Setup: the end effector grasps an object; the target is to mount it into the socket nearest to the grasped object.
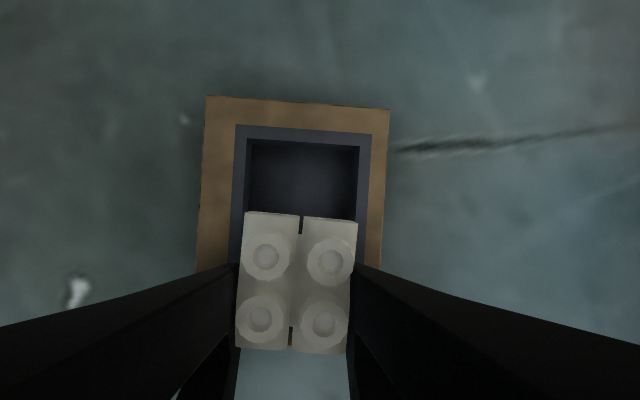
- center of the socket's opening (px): (300, 205)
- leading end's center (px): (296, 272)
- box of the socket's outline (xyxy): [239, 138, 359, 270]
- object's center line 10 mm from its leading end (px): (295, 284)
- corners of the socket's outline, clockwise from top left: (246, 138), (359, 146), (352, 270), (239, 265)
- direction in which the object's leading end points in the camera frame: [-0.05, -0.01, 1.00]

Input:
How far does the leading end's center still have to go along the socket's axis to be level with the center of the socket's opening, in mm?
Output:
Unclear when looking along the axis: roughly 1 to 12 mm. A look from the side would help.
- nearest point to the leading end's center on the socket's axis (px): (300, 205)
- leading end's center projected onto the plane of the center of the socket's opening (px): (296, 269)

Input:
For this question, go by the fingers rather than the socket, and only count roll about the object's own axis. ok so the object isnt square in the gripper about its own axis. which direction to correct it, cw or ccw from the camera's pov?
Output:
ccw

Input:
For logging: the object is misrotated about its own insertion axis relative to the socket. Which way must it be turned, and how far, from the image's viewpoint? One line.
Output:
counterclockwise 2 degrees

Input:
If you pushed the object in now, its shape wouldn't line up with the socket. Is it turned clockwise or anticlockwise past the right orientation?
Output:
It's turned clockwise past it.

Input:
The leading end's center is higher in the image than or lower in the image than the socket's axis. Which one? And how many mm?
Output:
lower, 13.8 mm

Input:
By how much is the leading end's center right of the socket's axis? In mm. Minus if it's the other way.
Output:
-0.8

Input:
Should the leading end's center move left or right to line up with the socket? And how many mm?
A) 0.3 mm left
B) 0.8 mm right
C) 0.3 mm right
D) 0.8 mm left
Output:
B
